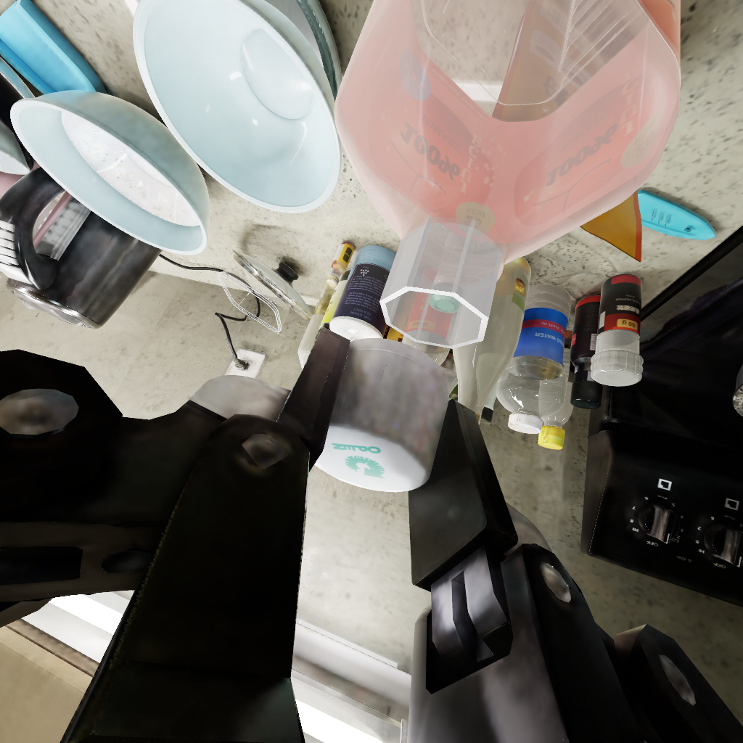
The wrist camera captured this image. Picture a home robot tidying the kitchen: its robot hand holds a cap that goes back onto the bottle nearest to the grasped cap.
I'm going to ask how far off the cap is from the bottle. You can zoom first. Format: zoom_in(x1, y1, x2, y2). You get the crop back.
zoom_in(310, 220, 590, 500)
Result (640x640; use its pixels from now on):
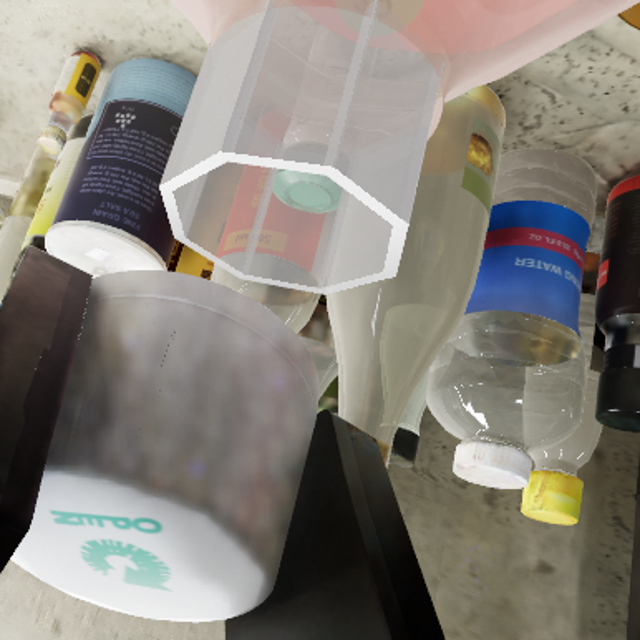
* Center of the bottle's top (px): (278, 231)
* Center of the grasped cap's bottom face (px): (175, 374)
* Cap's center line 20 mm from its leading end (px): (130, 526)
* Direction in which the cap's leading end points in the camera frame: [0.25, -0.73, 0.64]
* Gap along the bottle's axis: 15.2 mm
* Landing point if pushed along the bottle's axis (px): (210, 261)
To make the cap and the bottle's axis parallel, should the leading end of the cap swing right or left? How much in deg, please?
Right, 2 degrees
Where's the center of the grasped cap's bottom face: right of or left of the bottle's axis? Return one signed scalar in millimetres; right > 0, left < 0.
-6.5
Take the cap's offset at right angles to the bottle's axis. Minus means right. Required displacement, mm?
-6.5 mm
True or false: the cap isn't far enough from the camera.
False
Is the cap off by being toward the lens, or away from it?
Away from the lens, 11.3 mm.
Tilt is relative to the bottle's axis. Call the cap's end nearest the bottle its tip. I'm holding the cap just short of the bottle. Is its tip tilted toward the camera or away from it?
Away from the camera.
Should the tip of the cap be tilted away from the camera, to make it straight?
No
